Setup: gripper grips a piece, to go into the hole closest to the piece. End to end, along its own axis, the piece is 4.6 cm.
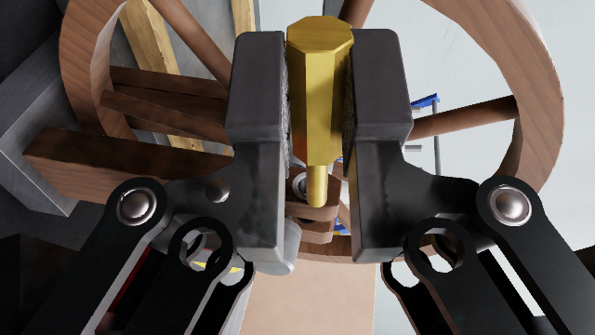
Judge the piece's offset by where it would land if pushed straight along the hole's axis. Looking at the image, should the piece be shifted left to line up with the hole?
Yes
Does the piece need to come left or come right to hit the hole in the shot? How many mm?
Left, 1.9 mm
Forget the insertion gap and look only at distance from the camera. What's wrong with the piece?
Too close to the camera.
